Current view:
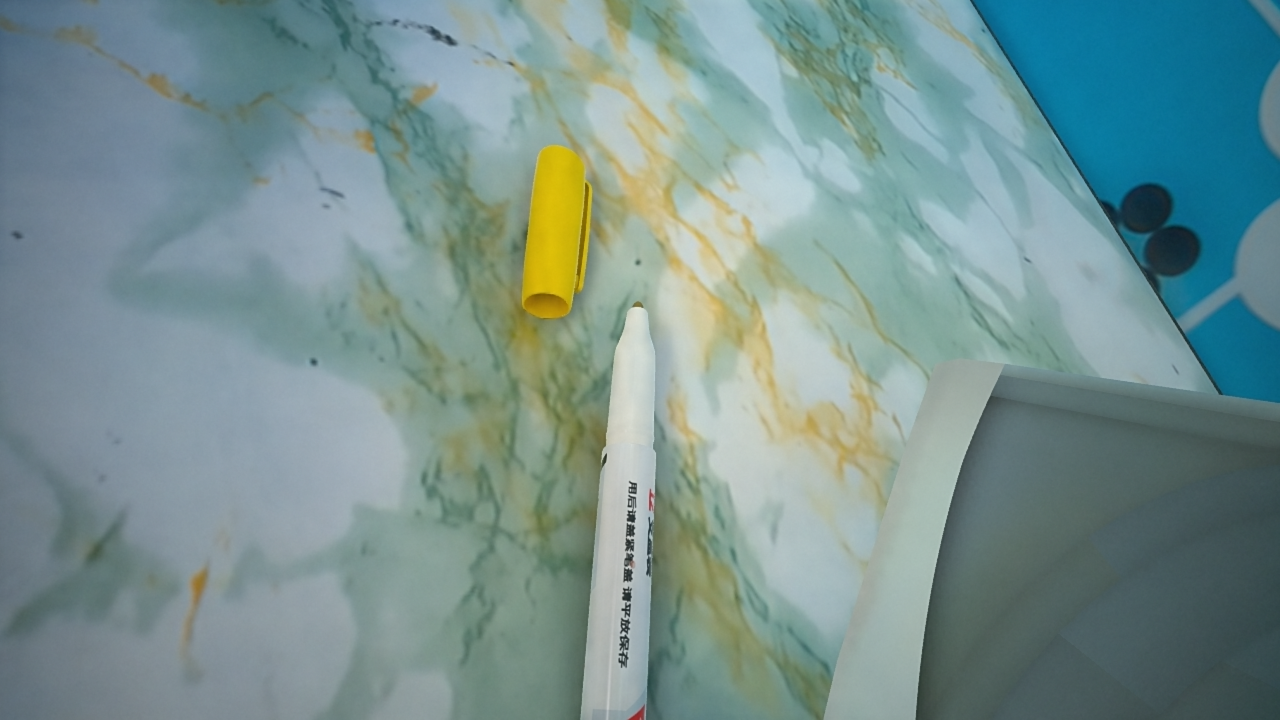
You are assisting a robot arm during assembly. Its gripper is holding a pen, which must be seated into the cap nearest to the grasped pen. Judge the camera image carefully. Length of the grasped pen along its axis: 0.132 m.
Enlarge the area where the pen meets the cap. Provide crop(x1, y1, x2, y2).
crop(450, 160, 810, 520)
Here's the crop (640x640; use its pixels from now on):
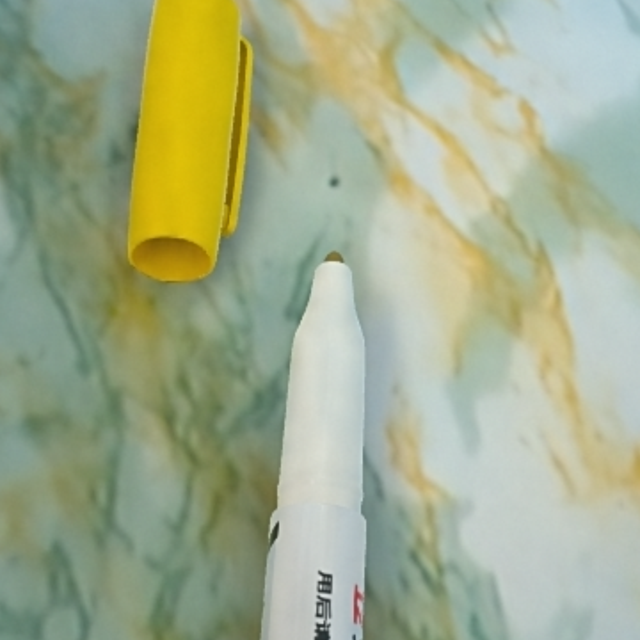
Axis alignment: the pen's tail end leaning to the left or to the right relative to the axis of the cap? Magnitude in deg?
left, 1°
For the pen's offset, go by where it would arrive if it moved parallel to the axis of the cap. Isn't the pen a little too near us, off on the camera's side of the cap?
Yes
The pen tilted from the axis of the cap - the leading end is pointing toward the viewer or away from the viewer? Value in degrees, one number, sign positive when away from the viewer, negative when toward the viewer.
-3
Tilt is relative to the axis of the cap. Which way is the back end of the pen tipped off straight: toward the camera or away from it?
The back end is tipped away from the camera.
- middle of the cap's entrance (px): (171, 259)
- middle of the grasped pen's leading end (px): (334, 252)
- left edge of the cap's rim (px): (132, 256)
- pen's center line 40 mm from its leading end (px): (314, 587)
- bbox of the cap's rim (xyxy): [132, 237, 210, 280]
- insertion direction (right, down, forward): [0.03, -0.87, 0.50]
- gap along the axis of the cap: 2.3 mm
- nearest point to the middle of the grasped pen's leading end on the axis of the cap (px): (169, 275)
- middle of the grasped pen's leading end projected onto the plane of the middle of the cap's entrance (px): (335, 235)
